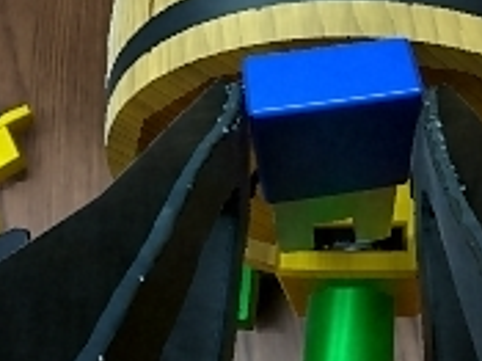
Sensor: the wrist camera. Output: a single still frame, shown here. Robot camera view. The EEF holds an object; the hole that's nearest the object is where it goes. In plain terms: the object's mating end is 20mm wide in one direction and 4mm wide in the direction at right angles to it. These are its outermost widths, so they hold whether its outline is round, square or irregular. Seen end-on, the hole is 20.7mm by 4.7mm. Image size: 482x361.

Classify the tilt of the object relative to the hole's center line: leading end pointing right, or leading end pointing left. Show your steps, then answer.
Leading end at [333, 242]
50 mm back along its center line: [331, 76]
If it were straight, that would be at [296, 81]
The difference has a component of 35.8 px right
At about 7.97 px/mm, that's 35.8 / 7.97 = 4.5 mm
Its rear end leans asin(4.5 / 50) = 5° that way, so its leading end points left
Answer: Left
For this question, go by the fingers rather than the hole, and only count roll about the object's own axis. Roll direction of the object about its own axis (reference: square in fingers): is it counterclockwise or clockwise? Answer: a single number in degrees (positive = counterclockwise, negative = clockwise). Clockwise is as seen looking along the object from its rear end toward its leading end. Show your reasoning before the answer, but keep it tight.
Across its leading end, its midline runs from [282, 249] to [385, 234]
Square in the fingers, that would run from [281, 240] to [386, 242]
So it's rolled about 11° counterclockwise
Answer: 11
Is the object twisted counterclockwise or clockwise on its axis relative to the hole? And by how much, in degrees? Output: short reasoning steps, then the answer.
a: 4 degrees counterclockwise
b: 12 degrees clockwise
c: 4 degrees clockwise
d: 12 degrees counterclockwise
Across its leading end, its midline runs from [282, 249] to [385, 234]
Matched to the hole, that would run from [281, 239] to [386, 243]
So it's rolled about 12° counterclockwise
Answer: d
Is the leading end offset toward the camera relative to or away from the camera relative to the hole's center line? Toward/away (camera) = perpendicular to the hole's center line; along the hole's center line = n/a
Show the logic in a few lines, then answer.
Leading end at [333, 242], hole at [348, 236]
Gap along the axis ≈ 5.8 mm
Pushed straight in, it lands at [336, 254]
Its miss has a component of 14.3 px toward the camera
Scale that way ≈ 4.72 px/mm
Offset = 14.3 / 4.72 = 3.0 mm
Answer: Toward
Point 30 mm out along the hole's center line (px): [333, 159]
